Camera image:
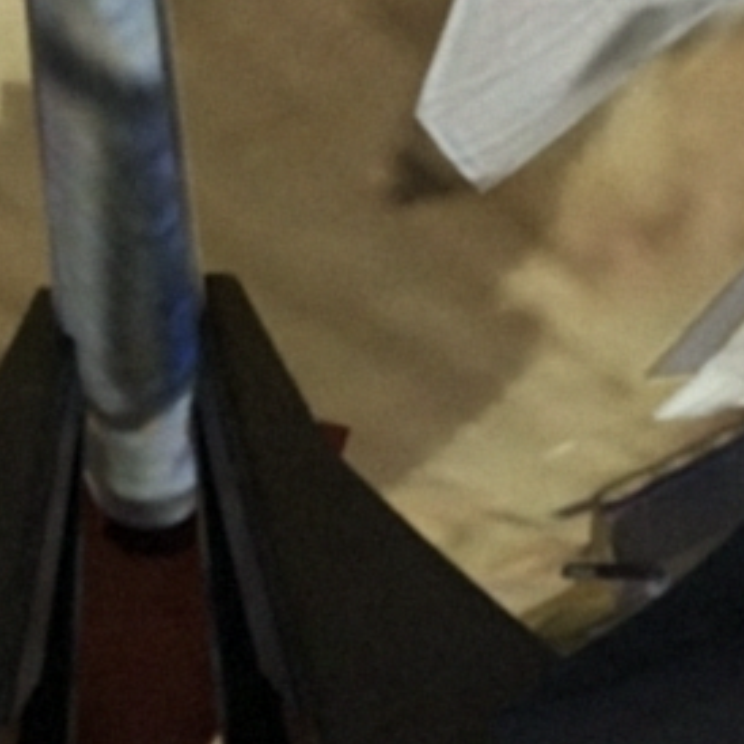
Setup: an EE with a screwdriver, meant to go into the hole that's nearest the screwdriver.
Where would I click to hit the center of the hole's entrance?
(155, 507)

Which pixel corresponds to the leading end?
(148, 479)

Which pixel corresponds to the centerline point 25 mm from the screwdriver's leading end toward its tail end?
(139, 400)

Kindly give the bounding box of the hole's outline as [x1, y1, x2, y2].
[97, 459, 214, 557]

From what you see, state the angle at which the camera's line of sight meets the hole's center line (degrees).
23°

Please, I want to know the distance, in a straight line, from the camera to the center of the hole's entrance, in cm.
16.0 cm

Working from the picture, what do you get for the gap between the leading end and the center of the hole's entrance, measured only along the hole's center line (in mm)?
22 mm

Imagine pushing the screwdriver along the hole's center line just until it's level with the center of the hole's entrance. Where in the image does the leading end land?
(155, 529)

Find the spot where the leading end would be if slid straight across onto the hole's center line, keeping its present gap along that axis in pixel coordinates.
(149, 453)

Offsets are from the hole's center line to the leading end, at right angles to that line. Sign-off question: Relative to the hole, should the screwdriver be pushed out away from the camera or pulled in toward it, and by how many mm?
Out away from the camera, 4 mm

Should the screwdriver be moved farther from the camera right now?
Yes
